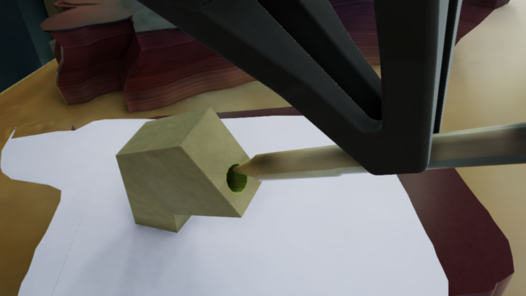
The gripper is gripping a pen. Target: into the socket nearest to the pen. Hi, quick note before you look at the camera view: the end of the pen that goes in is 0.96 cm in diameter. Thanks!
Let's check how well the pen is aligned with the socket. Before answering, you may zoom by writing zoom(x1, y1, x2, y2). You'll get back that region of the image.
zoom(170, 110, 290, 230)
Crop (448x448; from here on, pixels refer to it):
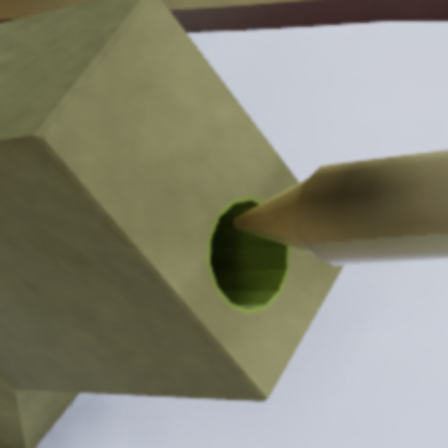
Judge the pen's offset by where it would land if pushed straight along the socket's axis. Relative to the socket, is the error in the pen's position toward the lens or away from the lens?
Toward the lens
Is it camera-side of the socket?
Yes.
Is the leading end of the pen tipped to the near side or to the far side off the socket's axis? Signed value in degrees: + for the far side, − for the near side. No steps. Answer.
+1
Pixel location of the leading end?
(237, 223)
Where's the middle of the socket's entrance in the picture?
(249, 254)
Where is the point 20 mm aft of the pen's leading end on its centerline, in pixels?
(389, 209)
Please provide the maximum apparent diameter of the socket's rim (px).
107 px
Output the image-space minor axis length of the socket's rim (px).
76 px
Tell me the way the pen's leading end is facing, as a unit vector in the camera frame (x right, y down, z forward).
[-0.74, 0.10, 0.67]
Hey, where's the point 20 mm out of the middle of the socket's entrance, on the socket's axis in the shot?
(402, 247)
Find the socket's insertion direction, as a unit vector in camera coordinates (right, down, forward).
[-0.75, 0.08, 0.66]
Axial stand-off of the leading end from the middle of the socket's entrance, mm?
1 mm
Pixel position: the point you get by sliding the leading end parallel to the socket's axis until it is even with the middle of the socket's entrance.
(232, 223)
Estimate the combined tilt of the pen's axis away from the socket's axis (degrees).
1°
